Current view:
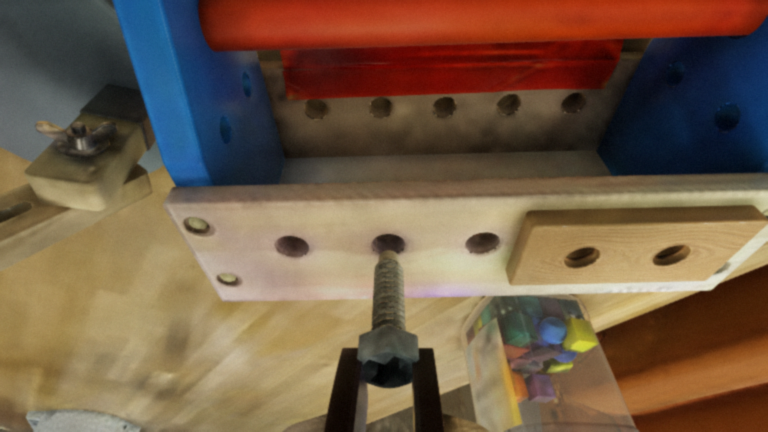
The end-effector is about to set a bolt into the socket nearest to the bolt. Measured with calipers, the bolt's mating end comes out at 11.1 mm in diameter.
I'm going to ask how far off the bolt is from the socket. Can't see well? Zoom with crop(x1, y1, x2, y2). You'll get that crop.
crop(310, 210, 470, 370)
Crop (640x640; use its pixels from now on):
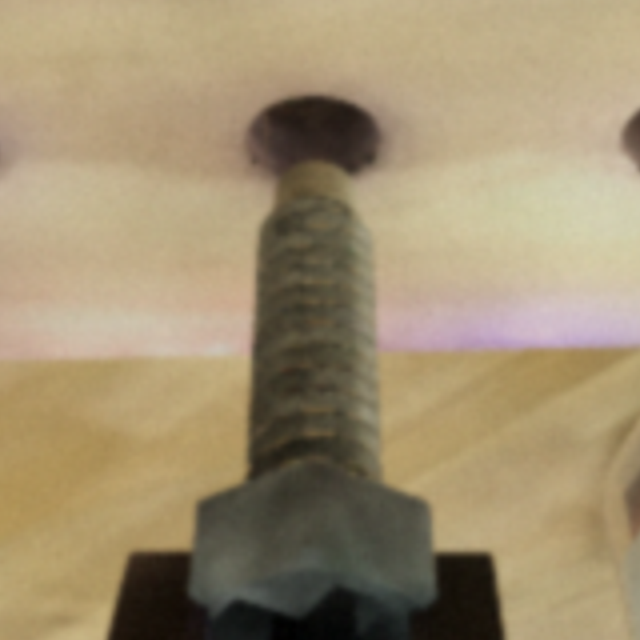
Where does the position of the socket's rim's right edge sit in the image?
(379,139)
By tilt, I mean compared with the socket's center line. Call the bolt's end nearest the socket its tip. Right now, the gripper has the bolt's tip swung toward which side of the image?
Right
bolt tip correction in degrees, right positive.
-2
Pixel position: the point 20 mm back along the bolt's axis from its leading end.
(314,335)
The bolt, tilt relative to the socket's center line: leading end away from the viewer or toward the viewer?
Away
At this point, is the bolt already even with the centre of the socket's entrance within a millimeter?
No
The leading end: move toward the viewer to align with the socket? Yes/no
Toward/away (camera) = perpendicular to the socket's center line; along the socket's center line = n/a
No
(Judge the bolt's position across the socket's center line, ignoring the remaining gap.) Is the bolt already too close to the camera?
Yes
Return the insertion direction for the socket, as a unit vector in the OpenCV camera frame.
[-0.02, -0.73, 0.69]
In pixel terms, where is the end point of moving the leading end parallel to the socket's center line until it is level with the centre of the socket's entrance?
(314,132)
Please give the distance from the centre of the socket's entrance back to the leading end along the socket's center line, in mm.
7.5
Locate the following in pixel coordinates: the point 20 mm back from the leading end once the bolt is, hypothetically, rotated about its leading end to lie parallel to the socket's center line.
(321,362)
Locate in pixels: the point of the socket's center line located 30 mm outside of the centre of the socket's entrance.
(320,395)
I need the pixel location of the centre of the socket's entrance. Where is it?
(312,141)
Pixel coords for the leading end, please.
(315,189)
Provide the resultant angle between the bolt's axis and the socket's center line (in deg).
12
